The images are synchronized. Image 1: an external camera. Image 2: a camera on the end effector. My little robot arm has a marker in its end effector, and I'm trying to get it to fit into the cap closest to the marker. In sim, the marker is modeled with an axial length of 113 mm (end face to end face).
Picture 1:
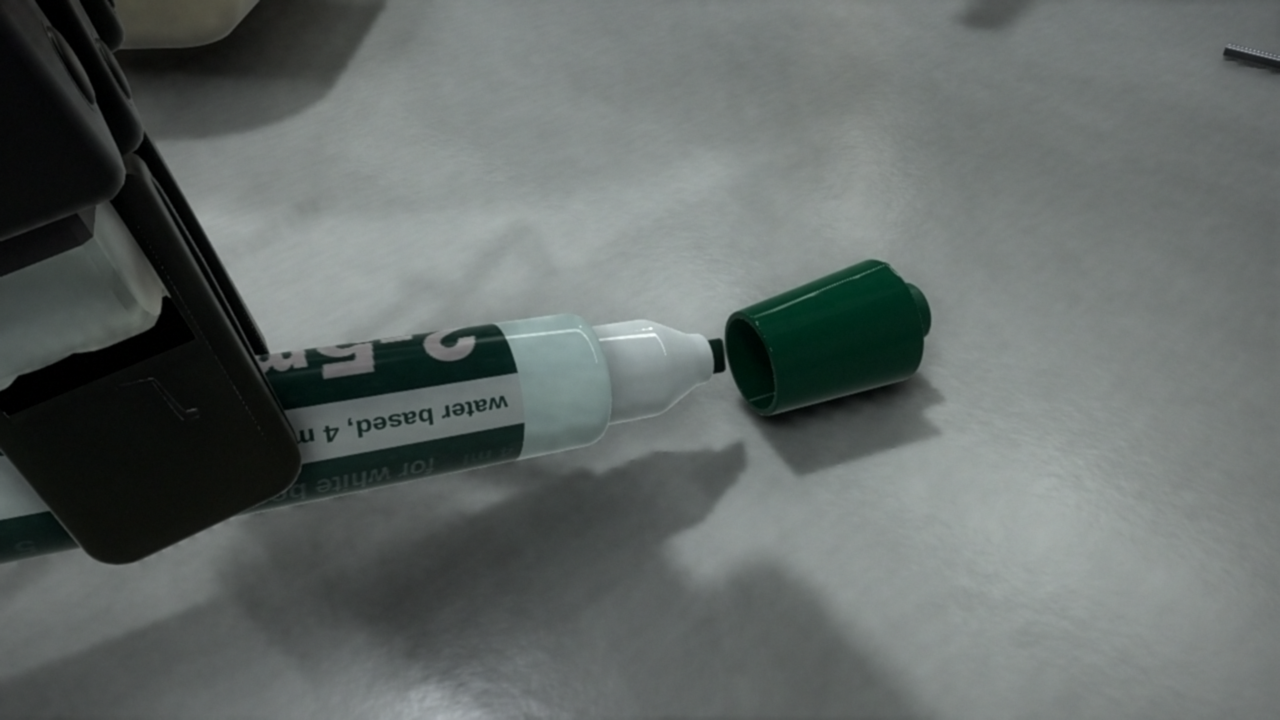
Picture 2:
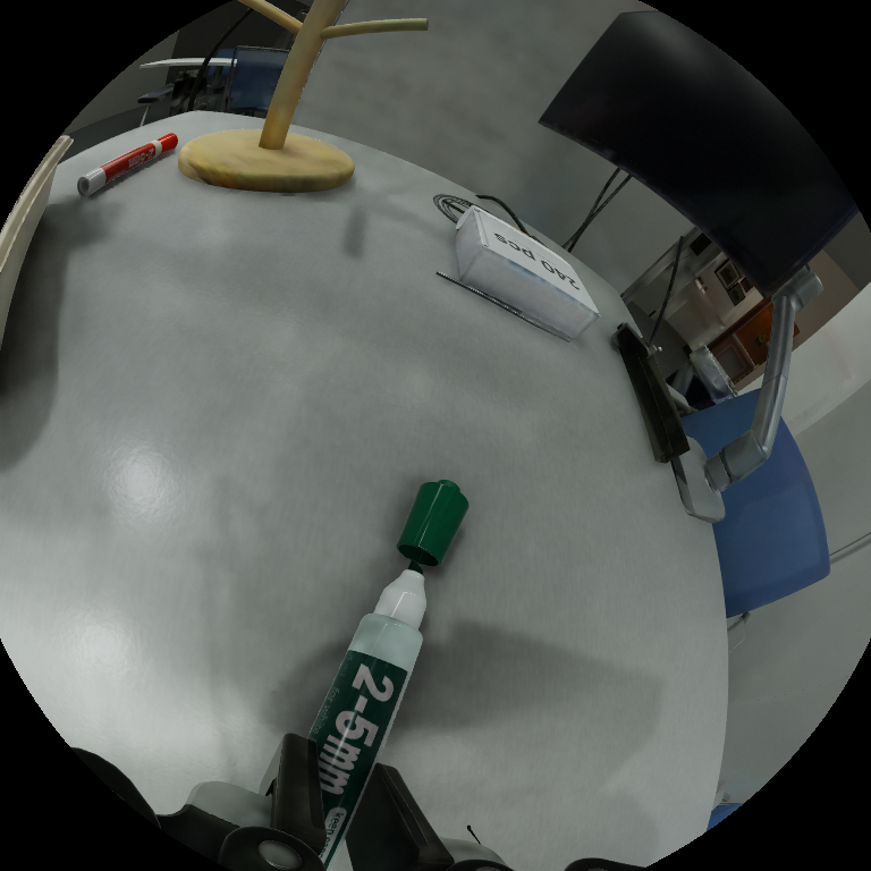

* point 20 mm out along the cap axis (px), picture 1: (621, 406)
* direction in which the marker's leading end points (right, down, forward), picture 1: [0.90, -0.15, 0.40]
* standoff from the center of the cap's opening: 3.1 mm
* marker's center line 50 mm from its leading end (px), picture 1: (366, 414)
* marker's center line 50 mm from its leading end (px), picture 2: (352, 717)

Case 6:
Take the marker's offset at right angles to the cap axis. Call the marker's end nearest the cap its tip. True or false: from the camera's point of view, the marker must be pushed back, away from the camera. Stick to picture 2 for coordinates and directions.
True

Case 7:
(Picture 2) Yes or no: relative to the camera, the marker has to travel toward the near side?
No
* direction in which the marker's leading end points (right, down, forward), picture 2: [0.28, -0.60, 0.75]
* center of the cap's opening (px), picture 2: (418, 555)
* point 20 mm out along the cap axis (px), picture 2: (392, 612)
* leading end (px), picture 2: (415, 561)
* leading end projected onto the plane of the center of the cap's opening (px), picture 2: (419, 553)
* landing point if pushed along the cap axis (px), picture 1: (747, 346)

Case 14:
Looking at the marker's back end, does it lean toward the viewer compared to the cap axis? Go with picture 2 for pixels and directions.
yes
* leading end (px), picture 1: (728, 353)
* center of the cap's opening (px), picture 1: (749, 364)

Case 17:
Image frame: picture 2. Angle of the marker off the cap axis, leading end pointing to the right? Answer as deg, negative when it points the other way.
-3

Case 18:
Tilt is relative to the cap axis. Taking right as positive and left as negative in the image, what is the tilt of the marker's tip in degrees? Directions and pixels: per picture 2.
-3°

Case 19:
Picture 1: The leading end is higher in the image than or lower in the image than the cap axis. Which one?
higher

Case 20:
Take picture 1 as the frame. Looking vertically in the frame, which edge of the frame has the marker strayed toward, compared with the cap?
The top edge
